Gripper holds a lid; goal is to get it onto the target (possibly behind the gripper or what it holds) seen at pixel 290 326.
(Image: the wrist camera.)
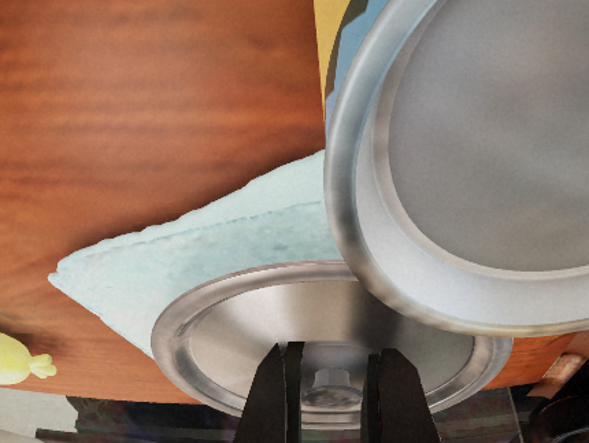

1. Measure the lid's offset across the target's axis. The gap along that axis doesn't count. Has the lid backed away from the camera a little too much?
No
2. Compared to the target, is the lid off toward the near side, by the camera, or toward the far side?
Toward the near side, 1.9 mm.
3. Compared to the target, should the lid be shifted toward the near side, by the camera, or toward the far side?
Toward the far side, 1.9 mm.
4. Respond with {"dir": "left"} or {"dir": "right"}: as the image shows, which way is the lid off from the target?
{"dir": "right"}
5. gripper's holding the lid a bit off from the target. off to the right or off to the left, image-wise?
to the right
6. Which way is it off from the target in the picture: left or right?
Right
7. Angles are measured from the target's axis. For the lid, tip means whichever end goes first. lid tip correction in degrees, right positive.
-3
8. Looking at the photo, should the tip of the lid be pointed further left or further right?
It should be pointed further left.
